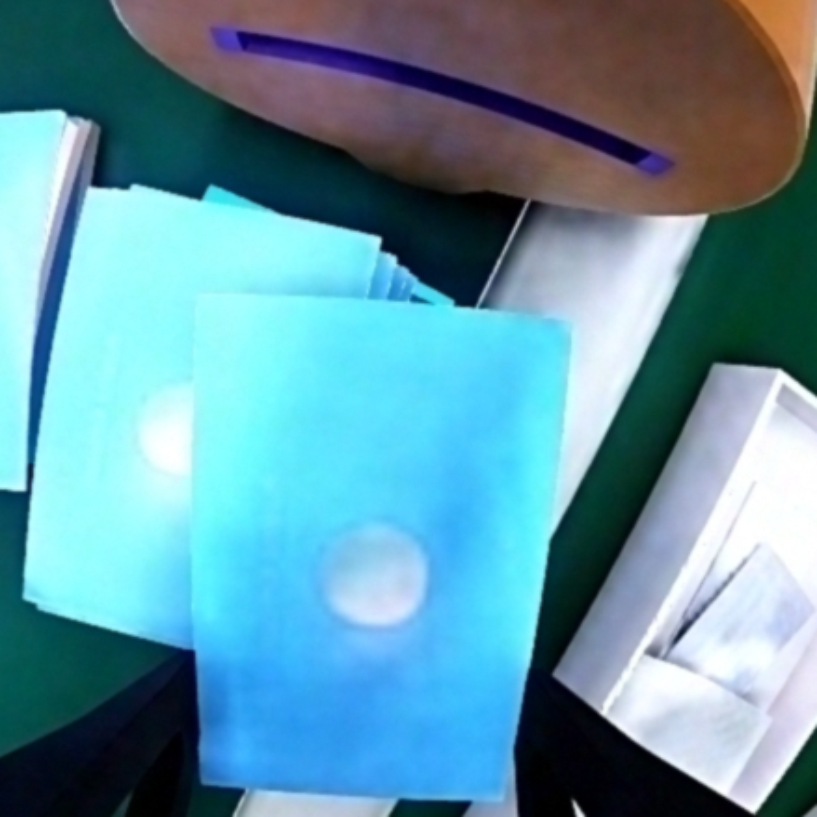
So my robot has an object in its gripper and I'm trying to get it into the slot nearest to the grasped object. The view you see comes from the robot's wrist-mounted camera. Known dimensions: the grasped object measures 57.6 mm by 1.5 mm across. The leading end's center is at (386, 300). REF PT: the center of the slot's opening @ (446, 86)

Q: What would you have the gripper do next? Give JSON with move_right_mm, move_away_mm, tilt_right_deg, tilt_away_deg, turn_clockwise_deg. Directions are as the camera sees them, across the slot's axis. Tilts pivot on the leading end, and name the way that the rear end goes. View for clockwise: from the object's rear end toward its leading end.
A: {"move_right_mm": -0.6, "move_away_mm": -4.5, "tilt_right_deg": -12, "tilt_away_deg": 1, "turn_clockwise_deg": 1}
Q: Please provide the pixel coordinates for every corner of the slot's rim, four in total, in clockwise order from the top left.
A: (235, 31), (653, 153), (634, 165), (242, 51)
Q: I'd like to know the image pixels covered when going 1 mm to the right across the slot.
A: 6.8
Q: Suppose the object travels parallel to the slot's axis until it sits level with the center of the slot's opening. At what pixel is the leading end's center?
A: (447, 98)
